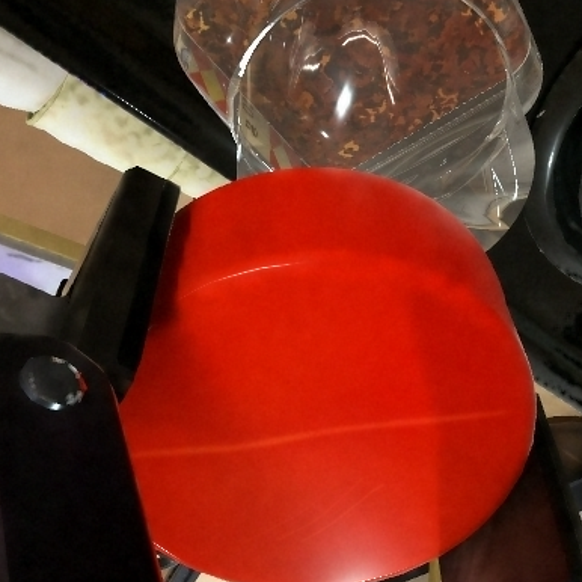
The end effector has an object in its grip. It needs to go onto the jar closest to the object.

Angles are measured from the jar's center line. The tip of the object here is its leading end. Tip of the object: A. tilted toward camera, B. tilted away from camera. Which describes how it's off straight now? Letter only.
B

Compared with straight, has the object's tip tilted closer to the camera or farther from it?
Farther from the camera.

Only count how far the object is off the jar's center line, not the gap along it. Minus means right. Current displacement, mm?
14.7 mm

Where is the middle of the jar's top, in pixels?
(387, 191)

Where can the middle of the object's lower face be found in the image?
(311, 348)

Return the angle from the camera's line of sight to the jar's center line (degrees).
41.7

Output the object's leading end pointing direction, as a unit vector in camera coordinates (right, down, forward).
[-0.10, -0.60, 0.80]

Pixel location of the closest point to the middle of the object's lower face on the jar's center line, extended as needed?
(413, 338)

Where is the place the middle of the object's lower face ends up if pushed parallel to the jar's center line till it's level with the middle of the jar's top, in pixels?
(299, 199)

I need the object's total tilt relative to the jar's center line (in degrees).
15.6
